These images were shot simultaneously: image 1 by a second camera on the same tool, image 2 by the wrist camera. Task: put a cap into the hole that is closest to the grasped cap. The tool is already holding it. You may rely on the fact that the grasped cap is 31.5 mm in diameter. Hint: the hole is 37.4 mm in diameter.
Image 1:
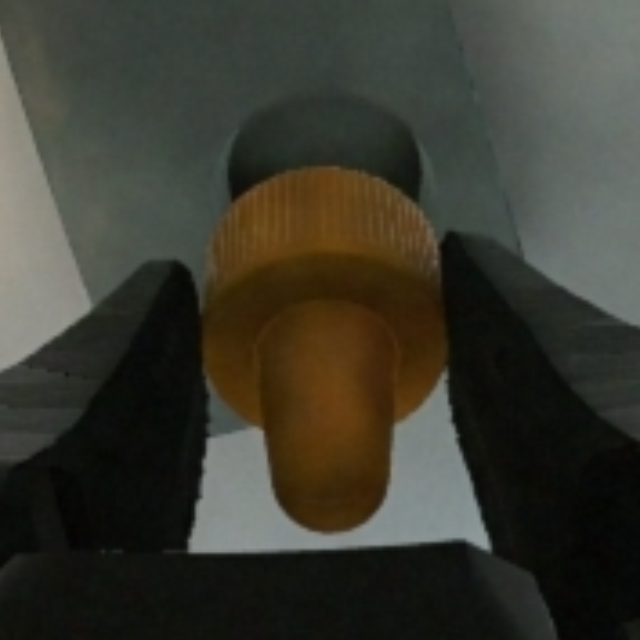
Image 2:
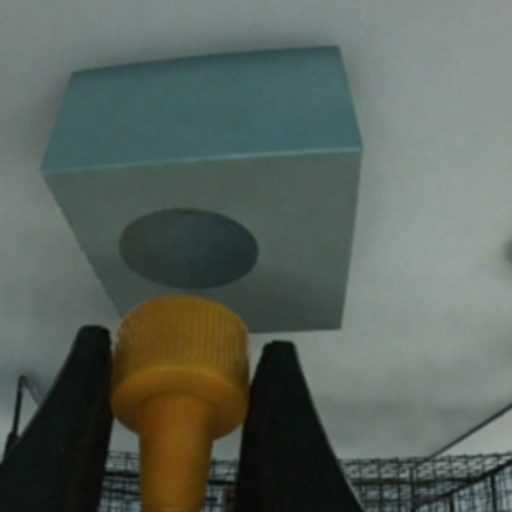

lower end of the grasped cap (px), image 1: (322, 268)
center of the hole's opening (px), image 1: (323, 203)
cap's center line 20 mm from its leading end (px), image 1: (326, 356)
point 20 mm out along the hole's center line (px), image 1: (322, 231)
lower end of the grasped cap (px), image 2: (183, 341)
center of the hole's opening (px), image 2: (188, 252)
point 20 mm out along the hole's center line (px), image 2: (183, 319)
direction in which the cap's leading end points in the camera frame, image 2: [0.05, -0.62, 0.78]
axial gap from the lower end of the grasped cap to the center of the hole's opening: 27.7 mm
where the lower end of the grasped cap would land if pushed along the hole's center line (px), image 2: (189, 245)
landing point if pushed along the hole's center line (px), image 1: (324, 224)

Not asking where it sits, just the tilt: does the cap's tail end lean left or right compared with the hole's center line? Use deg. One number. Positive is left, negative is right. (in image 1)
-1.6

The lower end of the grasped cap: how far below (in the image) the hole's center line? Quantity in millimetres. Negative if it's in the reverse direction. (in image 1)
3.5

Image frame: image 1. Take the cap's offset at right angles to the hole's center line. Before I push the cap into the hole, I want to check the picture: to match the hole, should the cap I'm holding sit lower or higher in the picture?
higher

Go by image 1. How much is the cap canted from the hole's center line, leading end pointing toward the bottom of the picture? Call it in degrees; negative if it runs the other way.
-16.1

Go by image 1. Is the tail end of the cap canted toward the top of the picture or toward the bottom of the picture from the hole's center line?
down

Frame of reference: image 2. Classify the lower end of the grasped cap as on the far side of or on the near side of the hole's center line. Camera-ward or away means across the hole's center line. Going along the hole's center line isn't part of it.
near side
